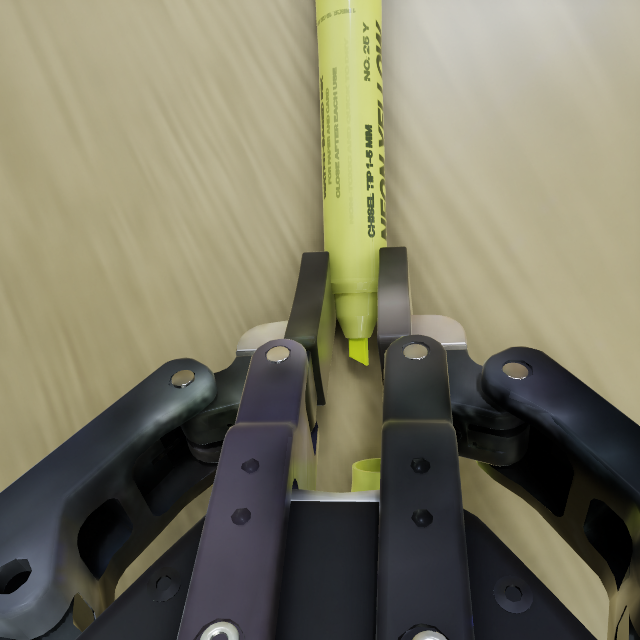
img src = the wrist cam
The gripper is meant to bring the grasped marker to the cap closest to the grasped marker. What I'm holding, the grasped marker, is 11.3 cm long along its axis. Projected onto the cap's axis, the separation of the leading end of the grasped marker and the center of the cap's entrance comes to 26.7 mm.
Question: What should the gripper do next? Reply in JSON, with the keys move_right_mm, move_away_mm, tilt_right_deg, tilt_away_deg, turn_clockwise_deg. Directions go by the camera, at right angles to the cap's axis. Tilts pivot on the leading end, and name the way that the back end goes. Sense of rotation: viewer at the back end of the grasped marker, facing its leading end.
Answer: {"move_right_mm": 3.3, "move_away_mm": -2.3, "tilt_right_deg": -1, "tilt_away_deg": 0, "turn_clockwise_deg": 0}
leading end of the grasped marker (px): [362, 365]
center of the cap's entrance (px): [379, 465]
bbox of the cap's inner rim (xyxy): [355, 458, 404, 471]
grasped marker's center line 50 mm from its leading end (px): [357, 180]
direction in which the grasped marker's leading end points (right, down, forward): [0.03, 1.00, 0.02]
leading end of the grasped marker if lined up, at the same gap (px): [374, 365]
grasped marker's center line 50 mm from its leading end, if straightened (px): [353, 180]
